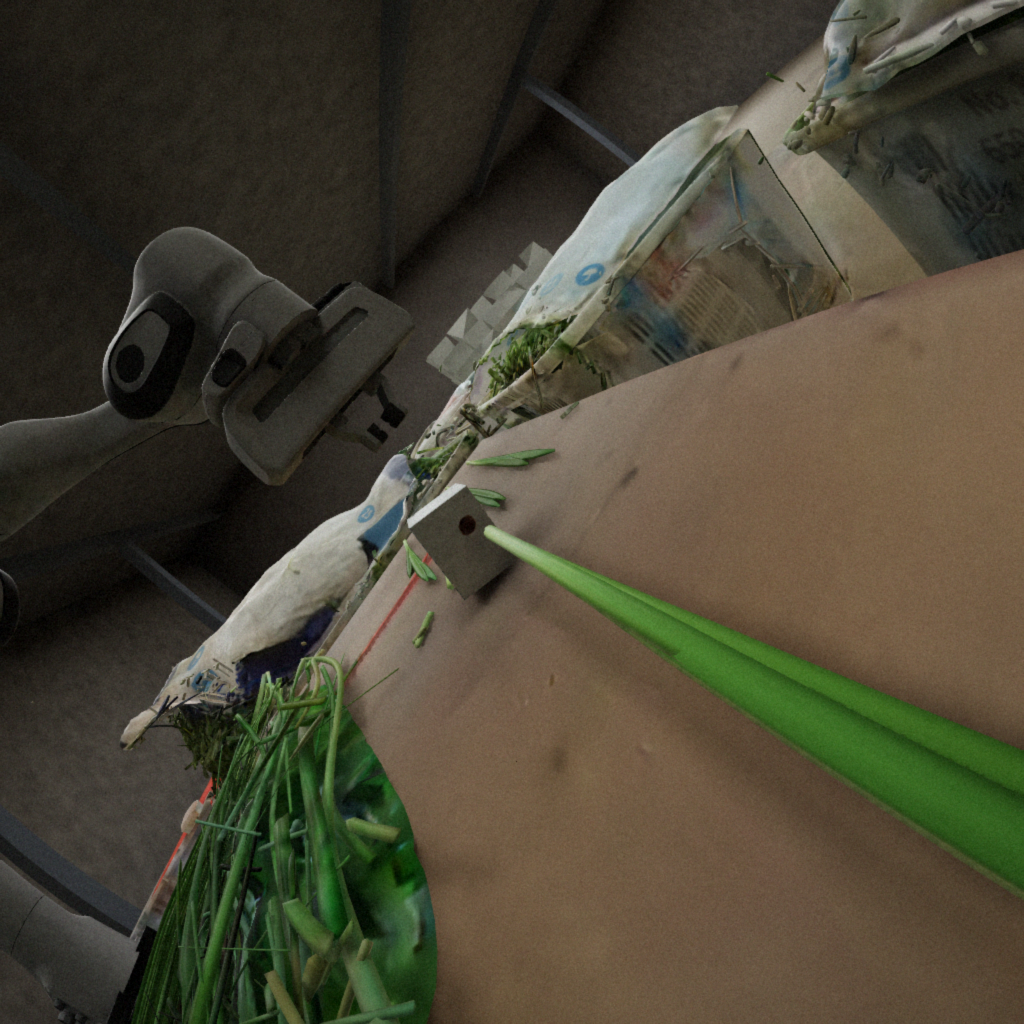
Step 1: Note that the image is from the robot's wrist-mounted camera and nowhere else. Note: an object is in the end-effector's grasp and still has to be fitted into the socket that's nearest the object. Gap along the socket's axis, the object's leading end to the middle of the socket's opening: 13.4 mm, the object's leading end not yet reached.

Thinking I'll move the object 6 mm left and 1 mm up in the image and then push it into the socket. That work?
Yes. It's already straight, so go ahead.
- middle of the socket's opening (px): (467, 525)
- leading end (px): (489, 531)
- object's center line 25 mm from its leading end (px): (506, 541)
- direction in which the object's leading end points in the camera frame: [-0.24, -0.08, 0.97]
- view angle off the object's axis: 13.2°
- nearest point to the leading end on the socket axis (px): (472, 529)
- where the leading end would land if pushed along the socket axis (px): (482, 527)
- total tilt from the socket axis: 1.1°
